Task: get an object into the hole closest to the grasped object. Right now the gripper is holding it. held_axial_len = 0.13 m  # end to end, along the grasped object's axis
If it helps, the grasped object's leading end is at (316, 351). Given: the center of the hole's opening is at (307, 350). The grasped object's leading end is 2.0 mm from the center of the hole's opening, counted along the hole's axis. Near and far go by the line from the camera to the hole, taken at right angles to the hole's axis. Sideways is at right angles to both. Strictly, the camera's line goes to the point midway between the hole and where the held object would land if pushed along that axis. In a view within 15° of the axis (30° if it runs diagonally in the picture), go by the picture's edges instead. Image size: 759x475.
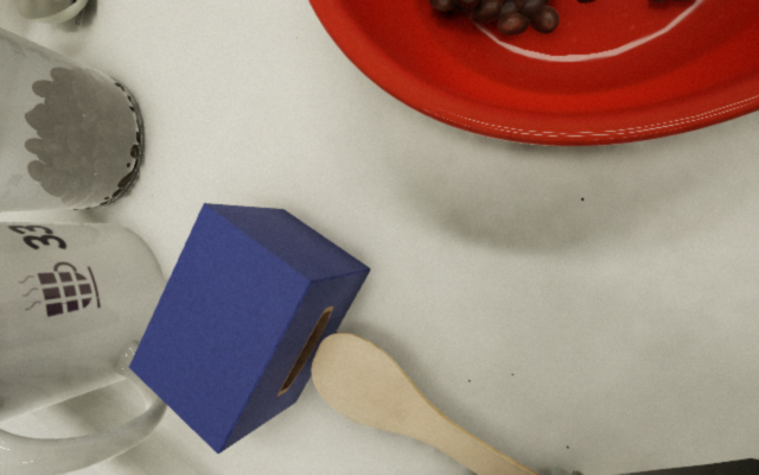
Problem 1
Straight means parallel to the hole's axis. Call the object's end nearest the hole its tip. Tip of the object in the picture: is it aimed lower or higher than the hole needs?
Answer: lower

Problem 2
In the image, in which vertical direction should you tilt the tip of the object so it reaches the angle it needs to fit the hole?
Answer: Up

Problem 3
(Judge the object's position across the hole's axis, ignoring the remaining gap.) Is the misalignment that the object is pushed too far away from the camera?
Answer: Yes

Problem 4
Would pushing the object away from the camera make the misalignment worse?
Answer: Yes

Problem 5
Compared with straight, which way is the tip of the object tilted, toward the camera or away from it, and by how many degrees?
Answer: Away from the camera, 3°

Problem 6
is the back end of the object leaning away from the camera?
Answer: no
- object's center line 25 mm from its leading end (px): (372, 387)
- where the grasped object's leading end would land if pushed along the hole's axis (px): (312, 348)
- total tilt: 6 deg
